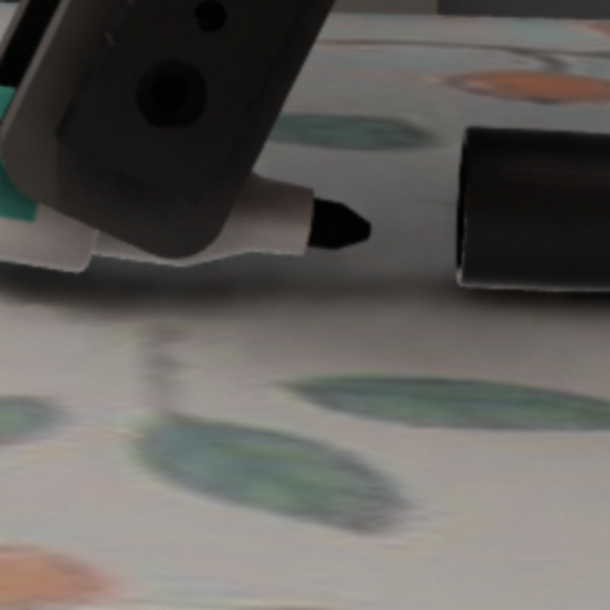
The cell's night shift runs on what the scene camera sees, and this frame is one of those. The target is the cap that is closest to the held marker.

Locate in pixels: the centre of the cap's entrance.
[461, 206]

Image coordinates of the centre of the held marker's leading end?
[369, 231]

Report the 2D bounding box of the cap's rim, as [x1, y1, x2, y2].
[456, 138, 467, 273]

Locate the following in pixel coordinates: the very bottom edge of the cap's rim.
[459, 274]

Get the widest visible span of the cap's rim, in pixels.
136 px

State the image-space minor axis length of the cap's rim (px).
8 px

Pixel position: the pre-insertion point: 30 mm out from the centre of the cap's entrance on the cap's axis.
[145, 192]

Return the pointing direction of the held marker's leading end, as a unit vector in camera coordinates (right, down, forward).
[0.98, 0.16, 0.11]

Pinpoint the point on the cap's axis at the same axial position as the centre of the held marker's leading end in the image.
[370, 202]

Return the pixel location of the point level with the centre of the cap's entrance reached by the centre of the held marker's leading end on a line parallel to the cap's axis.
[461, 235]

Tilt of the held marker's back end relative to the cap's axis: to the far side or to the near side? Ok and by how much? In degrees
near side, 5.1°

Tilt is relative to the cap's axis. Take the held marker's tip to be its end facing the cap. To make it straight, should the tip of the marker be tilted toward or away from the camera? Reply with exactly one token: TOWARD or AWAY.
TOWARD

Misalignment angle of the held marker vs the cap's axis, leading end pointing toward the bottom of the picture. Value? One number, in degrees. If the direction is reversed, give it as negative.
+6.5

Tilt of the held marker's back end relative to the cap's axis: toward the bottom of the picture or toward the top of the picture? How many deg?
up, 6.5°

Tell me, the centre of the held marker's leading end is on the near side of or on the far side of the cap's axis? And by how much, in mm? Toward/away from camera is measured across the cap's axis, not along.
Unclear from this view: probably between 12.0 mm to the near side and 4.0 mm to the far side. I'd look again from closer, or from another side.
